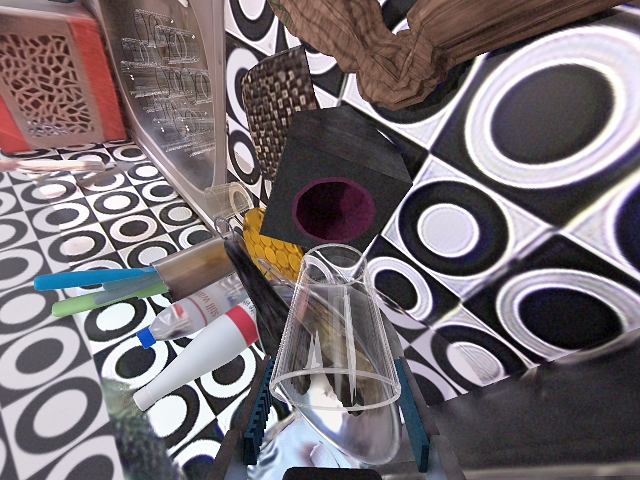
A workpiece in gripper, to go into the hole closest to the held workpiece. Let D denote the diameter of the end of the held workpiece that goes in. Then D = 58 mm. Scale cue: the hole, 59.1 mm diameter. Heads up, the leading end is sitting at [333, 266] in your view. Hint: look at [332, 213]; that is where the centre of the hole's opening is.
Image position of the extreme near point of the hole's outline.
[333, 180]
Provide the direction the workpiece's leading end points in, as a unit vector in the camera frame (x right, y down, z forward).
[0.04, -0.70, 0.71]
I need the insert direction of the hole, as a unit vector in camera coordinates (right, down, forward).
[0.04, -0.69, 0.72]
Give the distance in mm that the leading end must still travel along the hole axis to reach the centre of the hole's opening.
32 mm
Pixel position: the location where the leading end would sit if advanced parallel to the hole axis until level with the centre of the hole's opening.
[333, 238]
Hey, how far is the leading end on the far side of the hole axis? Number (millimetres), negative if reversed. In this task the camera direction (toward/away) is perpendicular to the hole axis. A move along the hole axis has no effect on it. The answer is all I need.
27
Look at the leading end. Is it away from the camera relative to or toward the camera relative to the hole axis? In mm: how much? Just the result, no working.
27 mm away
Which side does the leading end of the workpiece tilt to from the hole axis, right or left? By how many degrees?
0°
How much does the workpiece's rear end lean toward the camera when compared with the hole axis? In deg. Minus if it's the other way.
0
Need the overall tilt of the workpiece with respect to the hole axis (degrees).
0
